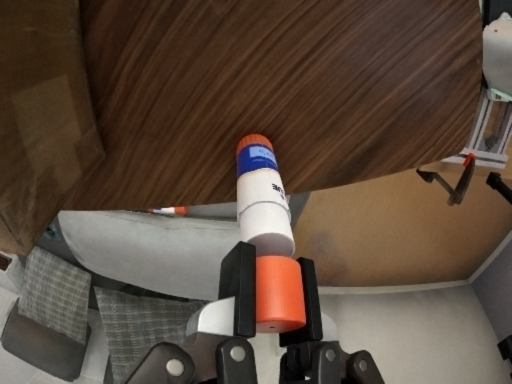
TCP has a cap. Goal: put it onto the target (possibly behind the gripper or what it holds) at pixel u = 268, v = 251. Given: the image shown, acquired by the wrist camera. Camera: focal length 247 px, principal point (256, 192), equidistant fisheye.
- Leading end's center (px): (269, 269)
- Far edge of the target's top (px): (270, 267)
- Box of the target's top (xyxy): [241, 232, 295, 267]
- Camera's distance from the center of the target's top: 10.6 cm
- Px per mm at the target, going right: 2.4
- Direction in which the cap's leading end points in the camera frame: [-0.02, -0.72, 0.69]
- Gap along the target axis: 4.1 mm
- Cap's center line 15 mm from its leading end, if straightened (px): (273, 299)
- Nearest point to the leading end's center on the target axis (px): (269, 259)
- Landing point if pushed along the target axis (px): (268, 262)

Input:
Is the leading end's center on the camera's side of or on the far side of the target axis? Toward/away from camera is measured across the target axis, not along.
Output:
Far side

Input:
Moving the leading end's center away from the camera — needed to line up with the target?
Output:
No

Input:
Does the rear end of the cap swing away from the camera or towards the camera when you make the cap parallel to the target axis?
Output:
Towards

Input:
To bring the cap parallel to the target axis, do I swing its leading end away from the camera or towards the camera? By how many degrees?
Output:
11° away
